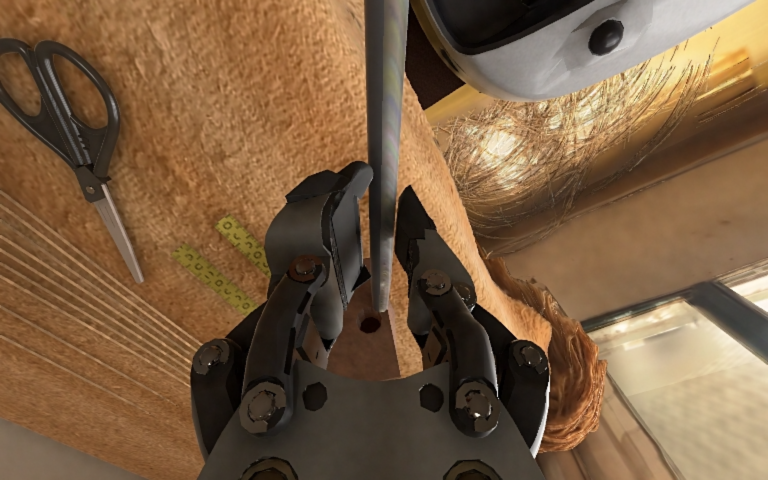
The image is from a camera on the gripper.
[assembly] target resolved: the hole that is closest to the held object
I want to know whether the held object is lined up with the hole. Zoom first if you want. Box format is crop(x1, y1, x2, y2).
crop(330, 260, 430, 360)
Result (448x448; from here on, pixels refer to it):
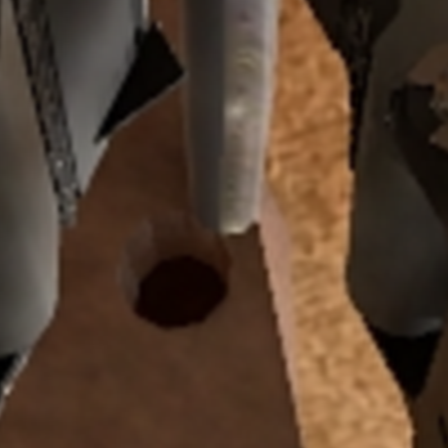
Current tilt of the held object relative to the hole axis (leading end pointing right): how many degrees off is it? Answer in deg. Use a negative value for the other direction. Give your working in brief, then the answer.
Leading end at (225, 203)
30 mm back along its center line: (228, 77)
If it were straight, that would be at (225, 149)
The difference has a component of 2.8 px right
At about 8.05 px/mm, that's 2.8 / 8.05 = 0.3 mm
Its rear end leans asin(0.3 / 30) = 1° that way, so its leading end points left
Answer: -1
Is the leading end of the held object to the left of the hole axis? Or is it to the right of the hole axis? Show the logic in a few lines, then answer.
Leading end at (225, 203), hole at (174, 269)
Gap along the axis ≈ 3.8 mm
Pushed straight in, it lands at (225, 209)
Its miss has a component of 50.5 px right
Scale that way ≈ 6.91 px/mm
Offset = 50.5 / 6.91 = 7.3 mm
Answer: right
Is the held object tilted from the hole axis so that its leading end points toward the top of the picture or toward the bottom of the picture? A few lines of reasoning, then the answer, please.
Leading end at (225, 203)
30 mm back along its center line: (228, 77)
If it were straight, that would be at (225, 149)
The difference has a component of 75.3 px toward the top of the picture
At about 7.82 px/mm, that's 75.3 / 7.82 = 9.6 mm
Its rear end leans asin(9.6 / 30) = 19° that way, so its leading end points toward the bottom of the picture
Answer: down
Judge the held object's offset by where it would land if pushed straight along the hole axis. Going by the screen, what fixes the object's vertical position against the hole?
Bring it lower
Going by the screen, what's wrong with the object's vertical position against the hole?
It's high
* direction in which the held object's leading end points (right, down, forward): [-0.02, 0.70, 0.72]
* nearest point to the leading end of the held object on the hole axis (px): (173, 264)
